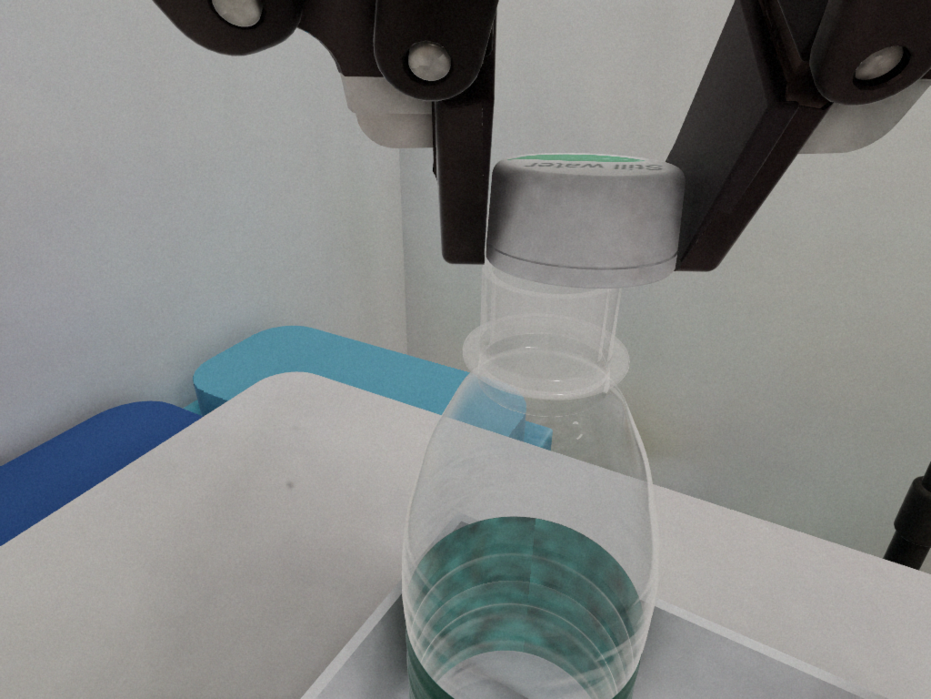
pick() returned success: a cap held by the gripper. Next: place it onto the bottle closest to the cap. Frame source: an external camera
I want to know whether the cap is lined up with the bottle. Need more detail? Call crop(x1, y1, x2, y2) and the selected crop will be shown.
crop(410, 90, 740, 420)
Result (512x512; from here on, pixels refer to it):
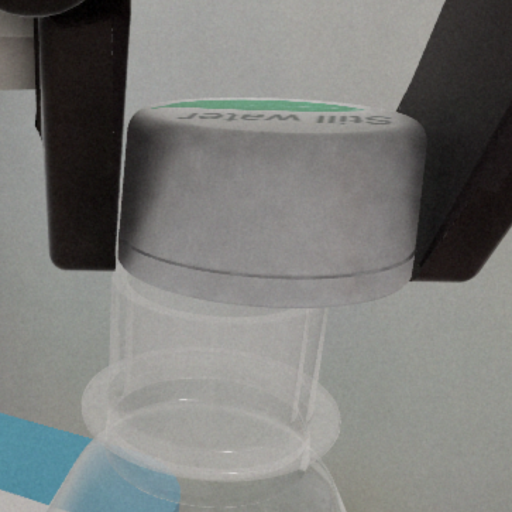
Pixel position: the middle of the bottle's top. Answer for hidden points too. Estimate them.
(220, 277)
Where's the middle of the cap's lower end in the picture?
(260, 262)
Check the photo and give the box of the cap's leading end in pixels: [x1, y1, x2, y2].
[118, 227, 409, 309]
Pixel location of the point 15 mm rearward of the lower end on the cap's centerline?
(274, 126)
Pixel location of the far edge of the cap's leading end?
(261, 228)
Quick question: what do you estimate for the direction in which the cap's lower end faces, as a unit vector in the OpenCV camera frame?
[-0.02, 0.91, 0.42]
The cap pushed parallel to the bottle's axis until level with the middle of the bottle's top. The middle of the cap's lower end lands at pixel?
(258, 284)
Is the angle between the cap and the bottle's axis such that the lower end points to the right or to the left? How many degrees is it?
right, 0.5°
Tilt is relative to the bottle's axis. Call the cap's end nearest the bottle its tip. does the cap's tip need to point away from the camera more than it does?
yes
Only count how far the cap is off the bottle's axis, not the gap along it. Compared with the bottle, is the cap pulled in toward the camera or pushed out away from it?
Pulled in
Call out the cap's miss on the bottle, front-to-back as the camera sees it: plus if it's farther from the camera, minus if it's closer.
-1 mm
